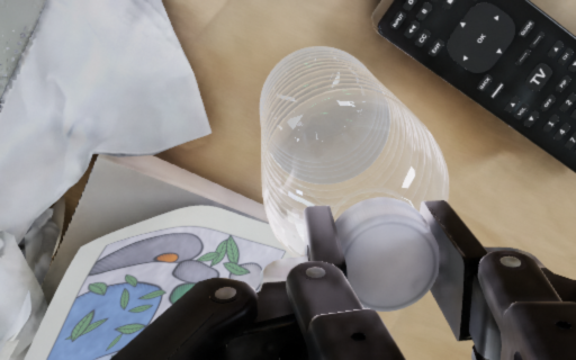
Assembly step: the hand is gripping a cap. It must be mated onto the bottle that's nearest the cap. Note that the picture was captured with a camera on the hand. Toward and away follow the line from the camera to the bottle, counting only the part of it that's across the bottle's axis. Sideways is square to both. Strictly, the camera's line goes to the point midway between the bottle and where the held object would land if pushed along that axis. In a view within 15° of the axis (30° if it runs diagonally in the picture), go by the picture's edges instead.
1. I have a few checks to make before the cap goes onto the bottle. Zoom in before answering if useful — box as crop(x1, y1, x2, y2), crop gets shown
crop(320, 140, 490, 310)
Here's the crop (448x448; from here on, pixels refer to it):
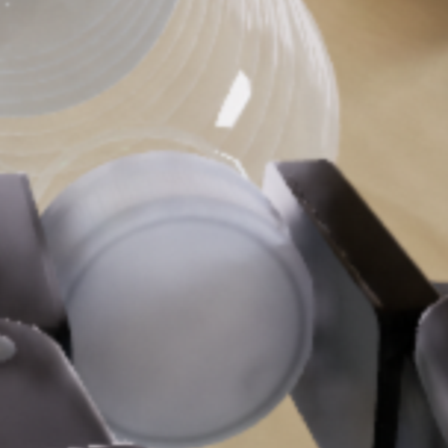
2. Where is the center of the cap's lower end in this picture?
[155, 280]
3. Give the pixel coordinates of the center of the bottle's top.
[141, 250]
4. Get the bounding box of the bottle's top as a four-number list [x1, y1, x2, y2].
[14, 129, 269, 365]
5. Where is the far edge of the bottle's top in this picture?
[187, 356]
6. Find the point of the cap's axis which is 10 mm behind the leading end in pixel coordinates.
[175, 323]
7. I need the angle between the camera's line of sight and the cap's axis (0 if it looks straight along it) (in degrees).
27 degrees
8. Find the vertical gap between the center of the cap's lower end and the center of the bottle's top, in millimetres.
7.8 mm
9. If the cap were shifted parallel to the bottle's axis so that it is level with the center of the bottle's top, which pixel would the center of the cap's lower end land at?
[142, 249]
